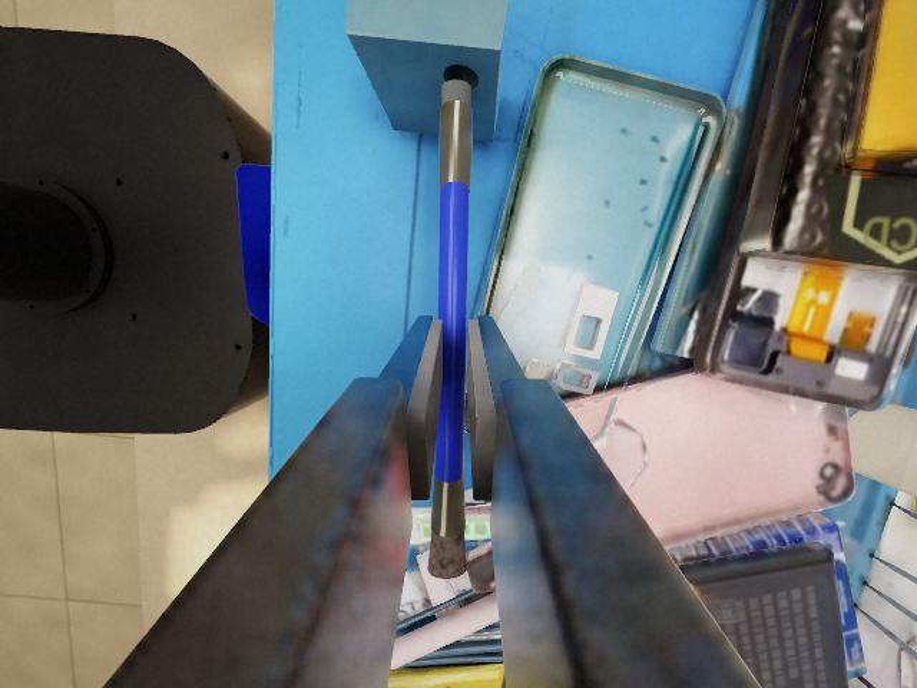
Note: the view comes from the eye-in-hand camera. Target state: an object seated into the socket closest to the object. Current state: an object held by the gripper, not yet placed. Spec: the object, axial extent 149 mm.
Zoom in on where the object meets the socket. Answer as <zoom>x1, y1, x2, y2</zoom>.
<zoom>320, 0, 540, 220</zoom>
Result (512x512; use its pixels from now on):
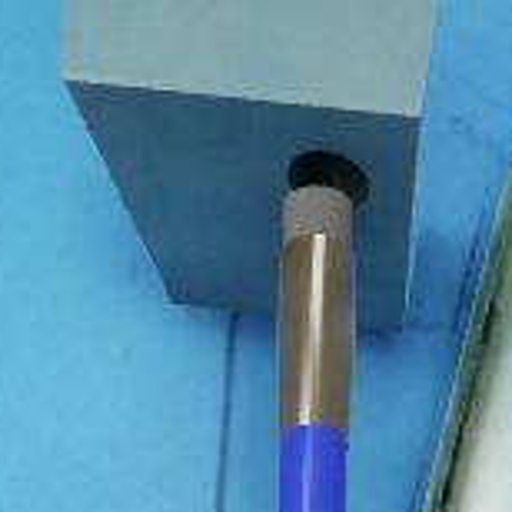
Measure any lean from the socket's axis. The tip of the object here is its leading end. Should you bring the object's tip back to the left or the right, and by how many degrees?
The right, 7.1°
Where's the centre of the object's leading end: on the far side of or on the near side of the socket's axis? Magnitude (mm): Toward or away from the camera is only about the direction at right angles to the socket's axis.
near side, 6.6 mm
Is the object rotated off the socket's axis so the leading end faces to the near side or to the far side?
far side
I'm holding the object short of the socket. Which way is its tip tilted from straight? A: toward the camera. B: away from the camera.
B
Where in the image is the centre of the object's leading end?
(318, 205)
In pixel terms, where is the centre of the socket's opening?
(328, 182)
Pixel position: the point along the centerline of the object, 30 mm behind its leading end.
(313, 464)
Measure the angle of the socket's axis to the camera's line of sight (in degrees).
55.7 degrees
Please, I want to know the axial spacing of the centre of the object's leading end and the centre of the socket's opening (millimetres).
7.2 mm
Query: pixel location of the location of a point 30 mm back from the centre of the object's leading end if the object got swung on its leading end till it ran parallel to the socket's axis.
(283, 465)
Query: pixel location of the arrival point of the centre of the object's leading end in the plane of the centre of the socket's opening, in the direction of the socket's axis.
(327, 139)
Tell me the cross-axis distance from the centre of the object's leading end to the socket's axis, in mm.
6.7 mm
